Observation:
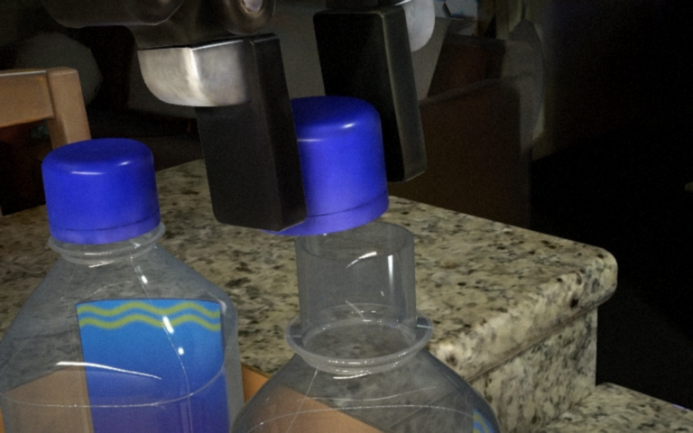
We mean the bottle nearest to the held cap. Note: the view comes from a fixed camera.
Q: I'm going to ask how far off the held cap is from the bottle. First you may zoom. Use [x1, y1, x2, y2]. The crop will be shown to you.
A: [160, 10, 470, 320]
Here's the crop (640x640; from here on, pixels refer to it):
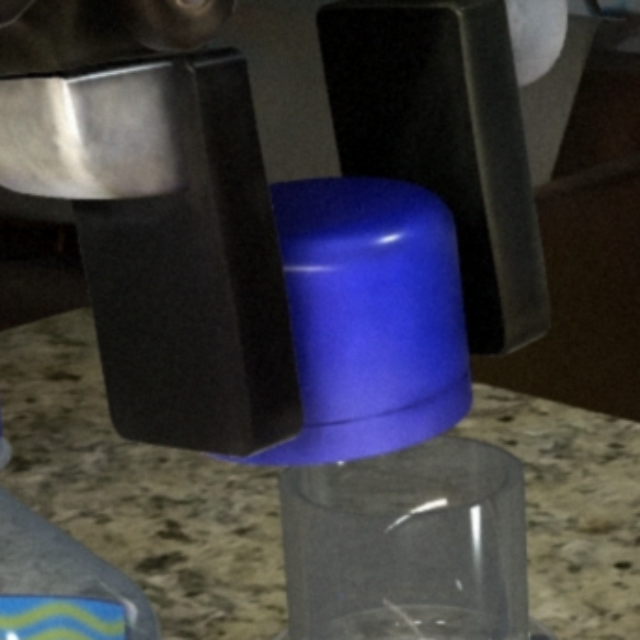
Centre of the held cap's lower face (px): x=326, y=414
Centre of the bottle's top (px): x=401, y=474
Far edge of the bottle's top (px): x=397, y=433
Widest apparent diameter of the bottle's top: 245 px
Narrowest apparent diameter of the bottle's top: 85 px
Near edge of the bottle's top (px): x=406, y=519
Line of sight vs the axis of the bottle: 70°
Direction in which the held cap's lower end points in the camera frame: [0.09, 0.94, 0.33]
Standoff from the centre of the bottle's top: 6 mm
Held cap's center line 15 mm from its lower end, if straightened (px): x=317, y=274
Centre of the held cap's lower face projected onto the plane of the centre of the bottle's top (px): x=329, y=465
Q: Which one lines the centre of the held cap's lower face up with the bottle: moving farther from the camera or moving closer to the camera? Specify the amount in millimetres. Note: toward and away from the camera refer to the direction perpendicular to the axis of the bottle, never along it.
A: 4 mm closer
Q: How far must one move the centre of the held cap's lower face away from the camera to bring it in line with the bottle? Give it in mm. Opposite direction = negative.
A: -4
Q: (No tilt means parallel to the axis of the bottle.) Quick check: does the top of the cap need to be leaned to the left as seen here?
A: No.
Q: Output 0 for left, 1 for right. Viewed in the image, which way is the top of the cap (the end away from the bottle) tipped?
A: 0
